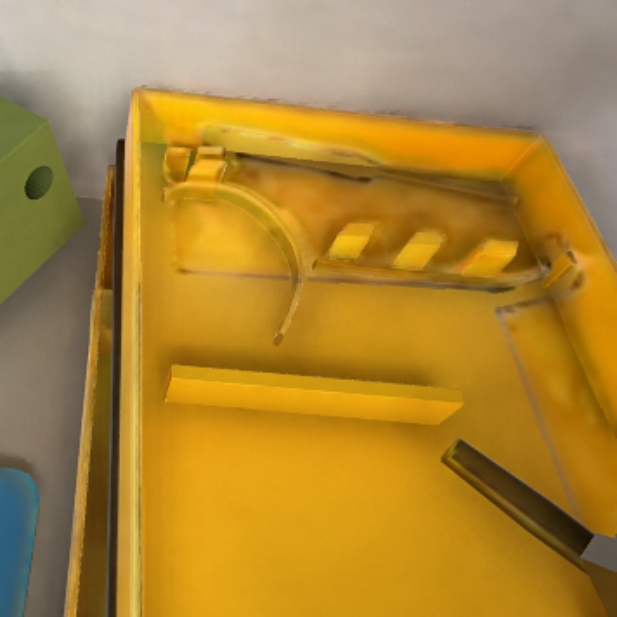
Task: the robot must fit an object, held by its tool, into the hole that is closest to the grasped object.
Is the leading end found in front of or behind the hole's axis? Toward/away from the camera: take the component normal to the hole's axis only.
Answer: behind

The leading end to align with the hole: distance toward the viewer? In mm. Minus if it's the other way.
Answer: 5.4

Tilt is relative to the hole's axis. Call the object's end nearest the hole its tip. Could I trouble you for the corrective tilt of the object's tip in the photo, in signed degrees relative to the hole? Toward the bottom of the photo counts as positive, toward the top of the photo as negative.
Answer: +5°

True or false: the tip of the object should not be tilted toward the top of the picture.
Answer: True

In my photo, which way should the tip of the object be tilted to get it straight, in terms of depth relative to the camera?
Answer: Away from the camera

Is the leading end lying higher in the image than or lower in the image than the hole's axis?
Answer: lower
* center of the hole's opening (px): (39, 182)
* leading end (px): (448, 448)
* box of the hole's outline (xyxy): [24, 165, 53, 199]
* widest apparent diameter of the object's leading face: 31 px
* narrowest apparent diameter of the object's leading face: 7 px
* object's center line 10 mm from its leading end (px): (515, 497)
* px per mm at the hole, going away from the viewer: 2.9
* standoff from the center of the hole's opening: 90.5 mm
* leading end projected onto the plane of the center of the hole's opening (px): (47, 197)
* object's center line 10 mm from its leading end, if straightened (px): (521, 494)
